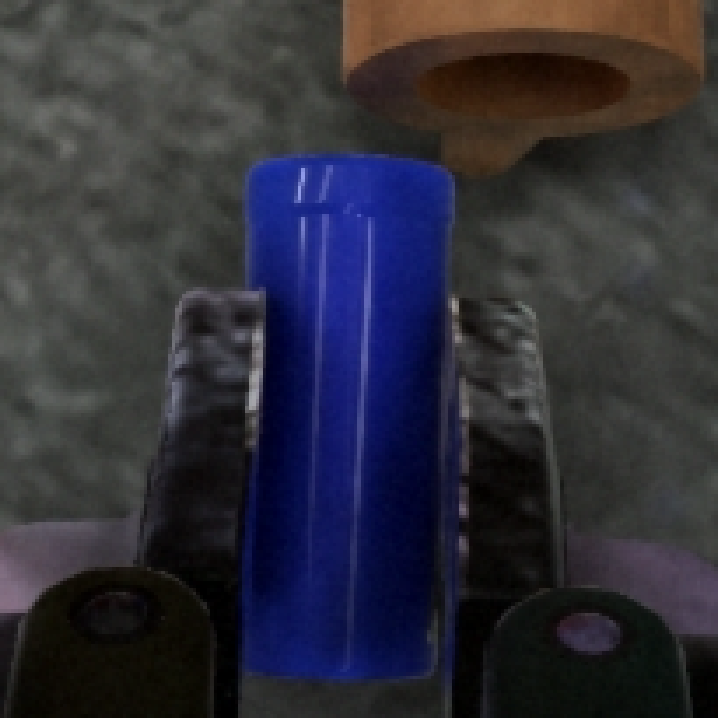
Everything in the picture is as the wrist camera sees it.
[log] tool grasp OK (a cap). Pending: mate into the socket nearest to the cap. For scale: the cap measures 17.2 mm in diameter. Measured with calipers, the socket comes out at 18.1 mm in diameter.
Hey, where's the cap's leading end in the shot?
(350, 168)

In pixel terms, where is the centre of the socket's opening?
(523, 87)

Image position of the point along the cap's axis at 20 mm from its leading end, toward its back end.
(343, 413)

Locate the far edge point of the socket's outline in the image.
(519, 119)

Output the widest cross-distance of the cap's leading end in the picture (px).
210

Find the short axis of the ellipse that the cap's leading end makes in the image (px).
33

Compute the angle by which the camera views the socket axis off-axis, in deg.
72

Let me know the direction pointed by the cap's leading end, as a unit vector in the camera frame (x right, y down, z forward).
[0.02, -0.98, 0.20]

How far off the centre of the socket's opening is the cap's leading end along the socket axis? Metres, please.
0.007 m

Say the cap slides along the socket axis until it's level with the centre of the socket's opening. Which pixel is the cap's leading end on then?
(351, 86)

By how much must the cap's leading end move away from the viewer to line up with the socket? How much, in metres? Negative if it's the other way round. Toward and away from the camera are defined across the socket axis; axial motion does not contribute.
0.000

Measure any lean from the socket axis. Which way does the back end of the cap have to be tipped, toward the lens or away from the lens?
Toward the lens
